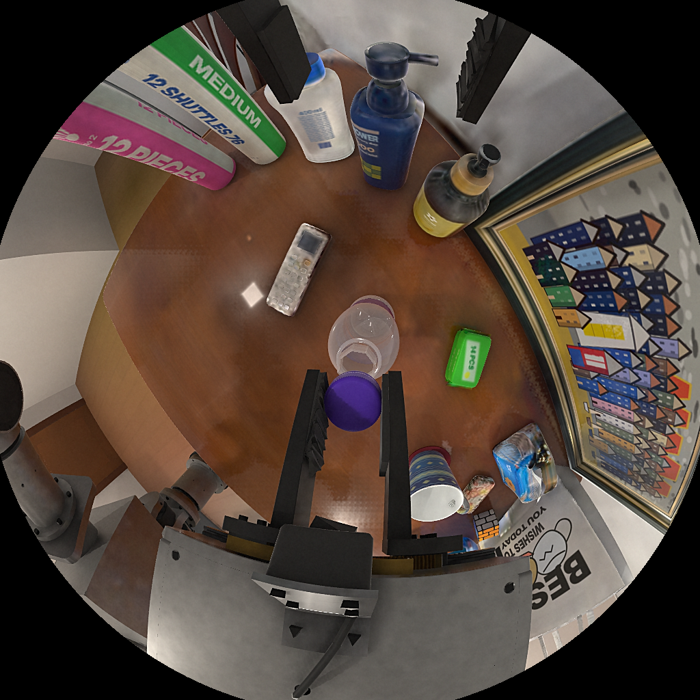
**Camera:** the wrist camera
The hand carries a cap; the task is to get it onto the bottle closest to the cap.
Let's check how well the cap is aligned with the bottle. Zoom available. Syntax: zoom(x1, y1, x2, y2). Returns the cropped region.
zoom(290, 330, 420, 460)
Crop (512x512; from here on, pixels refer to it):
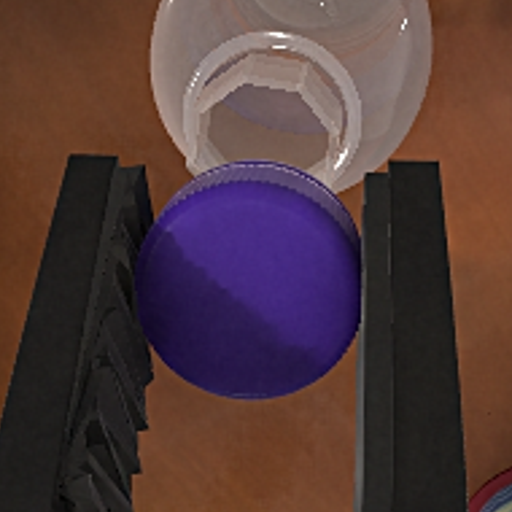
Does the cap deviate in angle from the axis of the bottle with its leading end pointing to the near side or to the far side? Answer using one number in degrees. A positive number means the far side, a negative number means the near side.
10
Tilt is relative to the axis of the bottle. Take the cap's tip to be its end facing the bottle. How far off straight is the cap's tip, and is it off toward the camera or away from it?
10°, away from the camera
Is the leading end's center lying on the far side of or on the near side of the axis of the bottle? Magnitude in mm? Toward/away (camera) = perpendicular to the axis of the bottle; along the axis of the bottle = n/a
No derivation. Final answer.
10 mm to the far side
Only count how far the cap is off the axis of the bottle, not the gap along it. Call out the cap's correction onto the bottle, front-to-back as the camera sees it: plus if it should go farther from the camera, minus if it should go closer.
-10 mm
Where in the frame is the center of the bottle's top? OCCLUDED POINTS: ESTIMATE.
(261, 150)
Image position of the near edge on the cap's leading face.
(284, 161)
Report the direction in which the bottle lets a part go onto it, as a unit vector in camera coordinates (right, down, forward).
[0.12, -0.27, 0.95]
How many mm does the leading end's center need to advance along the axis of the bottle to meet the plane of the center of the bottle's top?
18 mm
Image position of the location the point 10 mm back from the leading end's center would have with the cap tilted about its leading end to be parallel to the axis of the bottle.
(248, 294)
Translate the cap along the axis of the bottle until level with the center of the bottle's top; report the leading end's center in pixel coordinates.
(269, 211)
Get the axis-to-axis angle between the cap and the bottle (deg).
10
